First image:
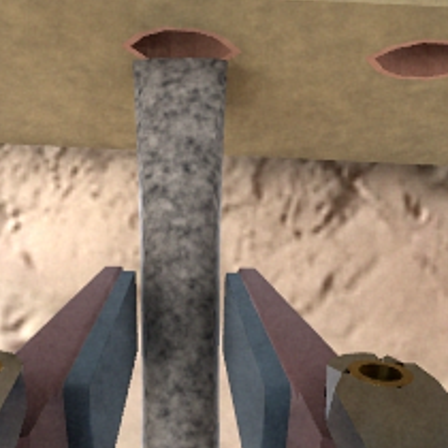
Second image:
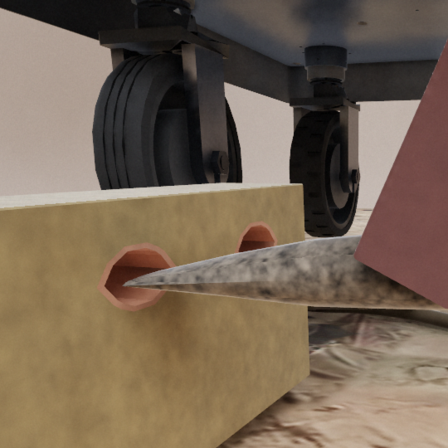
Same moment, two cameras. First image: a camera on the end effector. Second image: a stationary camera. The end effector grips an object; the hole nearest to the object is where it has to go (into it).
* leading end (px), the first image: (180, 60)
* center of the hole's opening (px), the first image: (181, 48)
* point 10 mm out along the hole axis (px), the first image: (179, 87)
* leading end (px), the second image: (150, 277)
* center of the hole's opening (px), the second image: (140, 276)
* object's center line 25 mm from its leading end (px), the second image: (247, 274)
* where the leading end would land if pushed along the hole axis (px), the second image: (139, 276)
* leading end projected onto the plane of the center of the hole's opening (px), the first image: (180, 48)

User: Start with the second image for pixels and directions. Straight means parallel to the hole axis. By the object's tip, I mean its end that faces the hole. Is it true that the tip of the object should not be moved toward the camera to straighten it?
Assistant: Yes

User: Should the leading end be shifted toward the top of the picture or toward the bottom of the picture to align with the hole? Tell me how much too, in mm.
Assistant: 0.1 mm down

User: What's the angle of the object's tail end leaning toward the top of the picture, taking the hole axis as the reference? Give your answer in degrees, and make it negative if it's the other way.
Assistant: +4

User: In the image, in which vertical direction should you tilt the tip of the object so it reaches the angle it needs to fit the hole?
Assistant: Up

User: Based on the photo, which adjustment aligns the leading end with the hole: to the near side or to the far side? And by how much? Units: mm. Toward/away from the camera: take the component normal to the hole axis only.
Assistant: 0.2 mm to the far side
